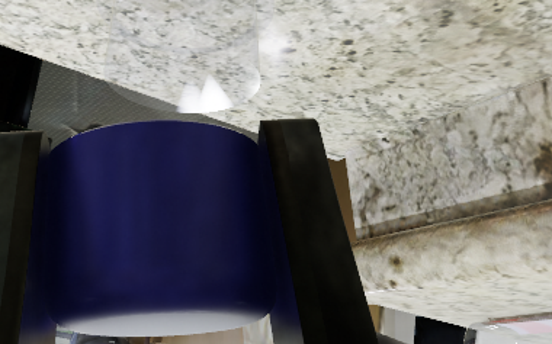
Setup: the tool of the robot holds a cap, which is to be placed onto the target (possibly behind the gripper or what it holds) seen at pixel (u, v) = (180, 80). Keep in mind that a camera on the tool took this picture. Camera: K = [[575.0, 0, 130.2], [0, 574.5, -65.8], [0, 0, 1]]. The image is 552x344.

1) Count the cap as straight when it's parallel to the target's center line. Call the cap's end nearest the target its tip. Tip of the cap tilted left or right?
Left
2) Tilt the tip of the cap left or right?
Right
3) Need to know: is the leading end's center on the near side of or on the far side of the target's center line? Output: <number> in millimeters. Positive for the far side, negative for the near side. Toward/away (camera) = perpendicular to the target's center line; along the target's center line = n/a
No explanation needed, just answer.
-1
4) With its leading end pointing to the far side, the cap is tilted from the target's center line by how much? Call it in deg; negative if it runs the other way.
0
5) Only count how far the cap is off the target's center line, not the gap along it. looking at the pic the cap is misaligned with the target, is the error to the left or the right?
to the left
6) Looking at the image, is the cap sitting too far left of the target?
Yes
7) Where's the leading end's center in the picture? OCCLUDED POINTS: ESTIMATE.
[153, 161]
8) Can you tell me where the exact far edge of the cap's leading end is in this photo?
[152, 193]
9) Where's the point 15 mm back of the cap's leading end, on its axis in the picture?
[159, 278]
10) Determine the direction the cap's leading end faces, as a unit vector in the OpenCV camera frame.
[-0.03, -0.76, 0.65]
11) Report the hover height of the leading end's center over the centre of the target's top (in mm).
14
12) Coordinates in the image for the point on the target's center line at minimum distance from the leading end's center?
[176, 166]
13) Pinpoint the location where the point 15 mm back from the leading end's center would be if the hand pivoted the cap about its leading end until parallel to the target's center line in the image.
[143, 277]
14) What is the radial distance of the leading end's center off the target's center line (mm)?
4
